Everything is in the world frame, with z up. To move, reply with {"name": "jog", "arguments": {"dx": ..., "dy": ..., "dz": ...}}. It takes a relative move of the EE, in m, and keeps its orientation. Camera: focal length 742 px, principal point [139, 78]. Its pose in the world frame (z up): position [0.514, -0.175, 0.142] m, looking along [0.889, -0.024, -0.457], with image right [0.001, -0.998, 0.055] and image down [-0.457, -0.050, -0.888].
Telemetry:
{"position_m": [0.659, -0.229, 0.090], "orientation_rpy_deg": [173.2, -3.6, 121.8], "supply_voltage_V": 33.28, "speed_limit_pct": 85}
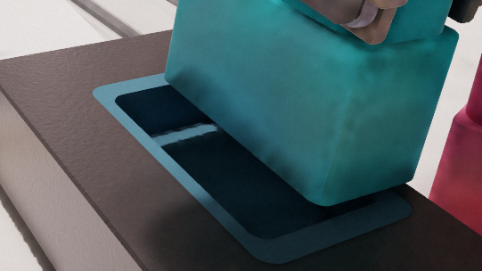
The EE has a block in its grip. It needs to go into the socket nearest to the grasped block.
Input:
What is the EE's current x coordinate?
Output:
0.659
